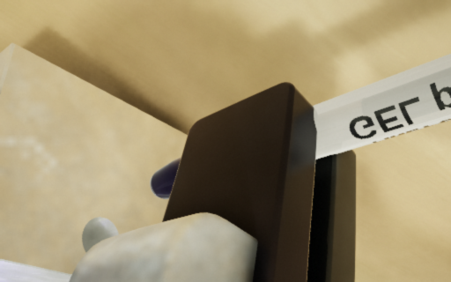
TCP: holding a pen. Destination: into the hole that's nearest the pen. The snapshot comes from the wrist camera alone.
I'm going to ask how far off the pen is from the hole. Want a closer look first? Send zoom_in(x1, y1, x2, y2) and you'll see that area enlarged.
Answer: zoom_in(0, 52, 230, 282)
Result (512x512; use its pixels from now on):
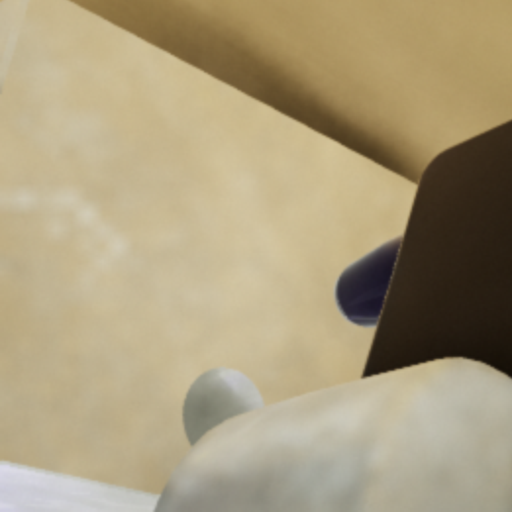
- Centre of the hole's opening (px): (225, 416)
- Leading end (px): (350, 299)
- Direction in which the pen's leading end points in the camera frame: [-0.76, 0.28, 0.59]
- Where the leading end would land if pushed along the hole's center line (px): (179, 359)
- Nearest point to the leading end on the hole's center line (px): (400, 367)

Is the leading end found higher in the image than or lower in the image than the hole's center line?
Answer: Higher

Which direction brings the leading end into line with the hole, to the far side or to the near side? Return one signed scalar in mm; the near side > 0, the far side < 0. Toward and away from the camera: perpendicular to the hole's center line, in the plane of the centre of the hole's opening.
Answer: -4

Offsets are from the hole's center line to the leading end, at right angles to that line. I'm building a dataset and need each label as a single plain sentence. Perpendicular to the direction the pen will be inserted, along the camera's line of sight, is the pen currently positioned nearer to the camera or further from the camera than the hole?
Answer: It is positioned nearer to the camera.
